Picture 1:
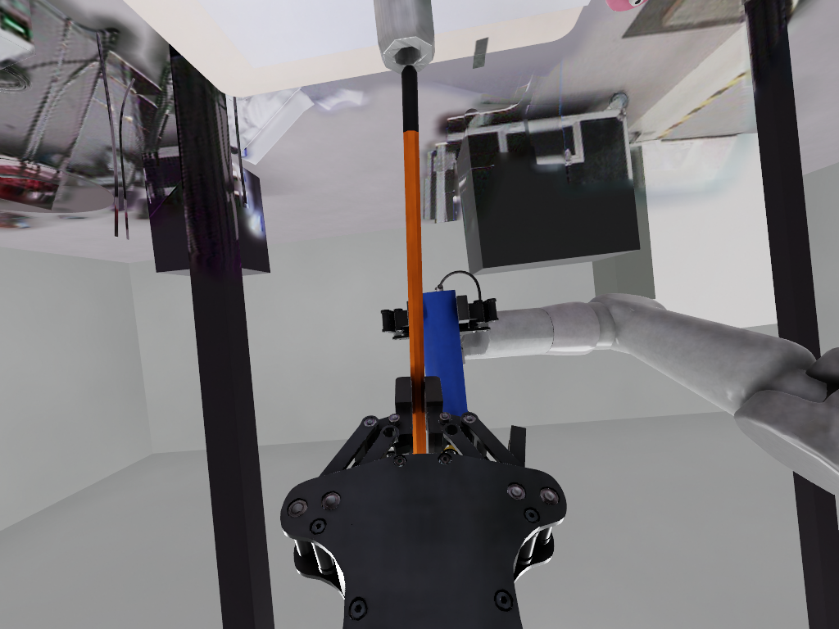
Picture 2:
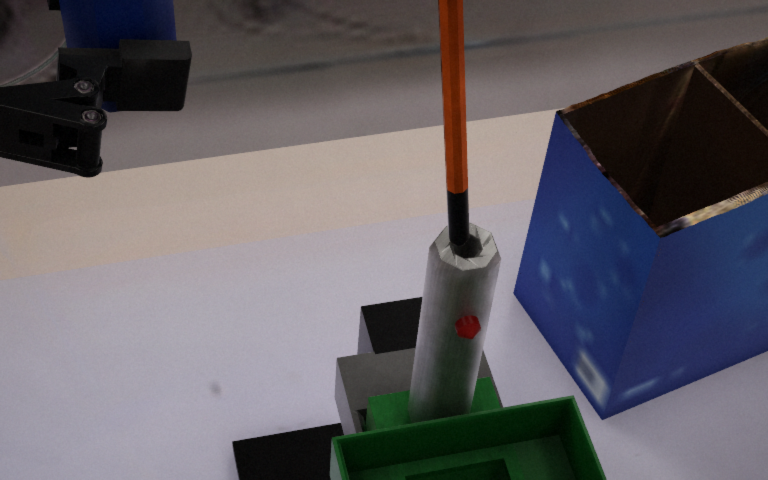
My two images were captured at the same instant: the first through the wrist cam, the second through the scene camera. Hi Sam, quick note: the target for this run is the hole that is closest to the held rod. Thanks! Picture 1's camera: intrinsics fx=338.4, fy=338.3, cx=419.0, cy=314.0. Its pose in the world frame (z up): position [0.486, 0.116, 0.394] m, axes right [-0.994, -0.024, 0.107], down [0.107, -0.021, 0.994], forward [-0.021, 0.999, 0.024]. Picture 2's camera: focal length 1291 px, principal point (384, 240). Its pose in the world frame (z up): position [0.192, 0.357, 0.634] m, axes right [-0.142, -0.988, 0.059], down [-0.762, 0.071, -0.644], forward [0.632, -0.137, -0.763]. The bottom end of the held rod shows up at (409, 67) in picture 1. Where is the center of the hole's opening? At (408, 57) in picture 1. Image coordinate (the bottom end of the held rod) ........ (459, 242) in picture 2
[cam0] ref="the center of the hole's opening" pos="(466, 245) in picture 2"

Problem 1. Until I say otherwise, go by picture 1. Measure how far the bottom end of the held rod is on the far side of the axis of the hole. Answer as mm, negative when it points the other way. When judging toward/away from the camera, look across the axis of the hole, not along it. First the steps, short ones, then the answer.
Picture 1: leading end at (409, 67), hole at (408, 57)
Picture 2: leading end at (459, 242), hole at (466, 245)
Let g be the gap along the axis, d the offset away from picture 1's camera, and s the offset to the right in picture 1
s ≈ -0.1 mm
In picture 1 it looks 3.5 mm out along the axis: 0.81 g + 0.59 d = 3.5
In picture 2 it looks -2.7 mm across the axis (right is positive): -0.93 d + 0.37 s = -2.7
Solving: g = 2.2 mm, d = 2.9 mm
Answer: 2.9
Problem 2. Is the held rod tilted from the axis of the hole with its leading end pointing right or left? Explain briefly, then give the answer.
Leading end at (409, 67)
50 mm back along its center line: (412, 184)
If it were straight, that would be at (421, 180)
The difference has a component of 9.5 px left
At about 2.2 px/mm, that's 9.5 / 2.2 = 4.3 mm
Its rear end leans asin(4.3 / 50) = 5° that way, so its leading end points right
Answer: Right
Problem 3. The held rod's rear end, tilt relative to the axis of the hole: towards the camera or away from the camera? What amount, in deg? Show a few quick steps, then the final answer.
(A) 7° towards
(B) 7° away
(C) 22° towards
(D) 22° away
If it were straight, the held rod would be seen about 55° from end-on
It's seen about 62° from end-on
Its rear end leans 62 - 55 = 7° away from the camera, so its leading end points towards the camera
Answer: B
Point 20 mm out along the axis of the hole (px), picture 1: (413, 103)
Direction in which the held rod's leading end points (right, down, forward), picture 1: [-0.02, -0.99, -0.14]
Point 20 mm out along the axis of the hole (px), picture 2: (472, 208)
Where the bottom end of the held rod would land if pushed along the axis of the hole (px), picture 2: (458, 246)
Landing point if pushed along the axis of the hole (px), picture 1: (408, 62)
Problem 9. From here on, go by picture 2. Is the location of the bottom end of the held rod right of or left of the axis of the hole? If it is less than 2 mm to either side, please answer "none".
Left
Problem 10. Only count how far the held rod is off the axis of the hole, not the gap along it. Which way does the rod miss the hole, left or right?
left
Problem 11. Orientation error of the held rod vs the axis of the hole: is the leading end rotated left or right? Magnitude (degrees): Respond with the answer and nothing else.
8° right
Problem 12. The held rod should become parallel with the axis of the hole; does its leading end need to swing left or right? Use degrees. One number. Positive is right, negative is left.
-8
